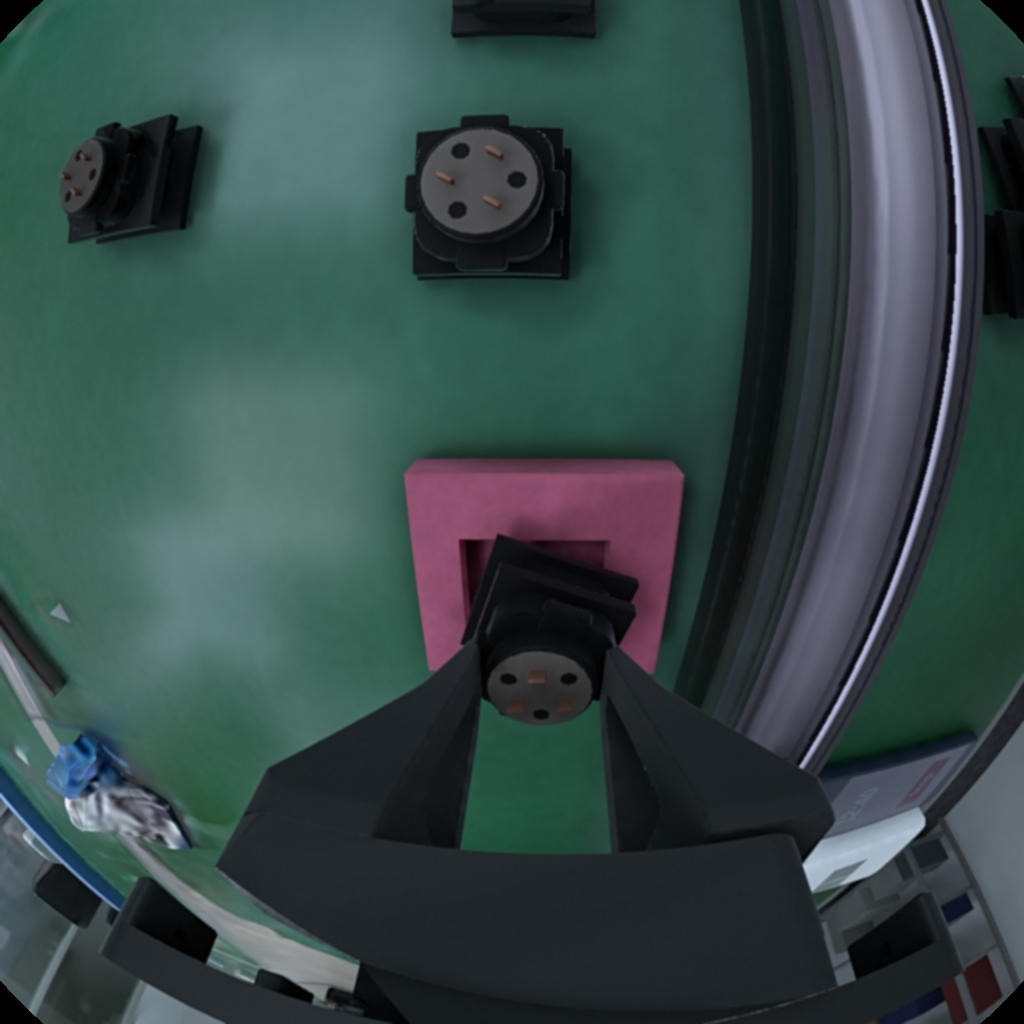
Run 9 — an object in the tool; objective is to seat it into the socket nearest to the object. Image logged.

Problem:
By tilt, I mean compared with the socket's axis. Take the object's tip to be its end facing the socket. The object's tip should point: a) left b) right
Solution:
a
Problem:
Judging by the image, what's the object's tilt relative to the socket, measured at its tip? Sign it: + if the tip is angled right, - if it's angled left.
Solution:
2°
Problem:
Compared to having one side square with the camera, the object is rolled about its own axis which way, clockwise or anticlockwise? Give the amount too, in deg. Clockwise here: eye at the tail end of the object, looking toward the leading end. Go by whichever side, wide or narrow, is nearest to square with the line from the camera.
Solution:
clockwise, 16 degrees
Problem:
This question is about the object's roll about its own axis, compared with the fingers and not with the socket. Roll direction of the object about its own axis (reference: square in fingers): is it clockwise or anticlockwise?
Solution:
clockwise
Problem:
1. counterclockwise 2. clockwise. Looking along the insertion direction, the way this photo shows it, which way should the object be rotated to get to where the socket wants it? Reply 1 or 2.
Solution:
1
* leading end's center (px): [546, 610]
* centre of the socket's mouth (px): [534, 600]
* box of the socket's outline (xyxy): [458, 538, 610, 652]
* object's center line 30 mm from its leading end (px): [540, 676]
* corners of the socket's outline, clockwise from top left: [458, 538], [610, 540], [600, 652], [467, 649]
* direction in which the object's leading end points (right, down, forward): [0.10, -0.39, 0.91]
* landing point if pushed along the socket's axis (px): [546, 599]
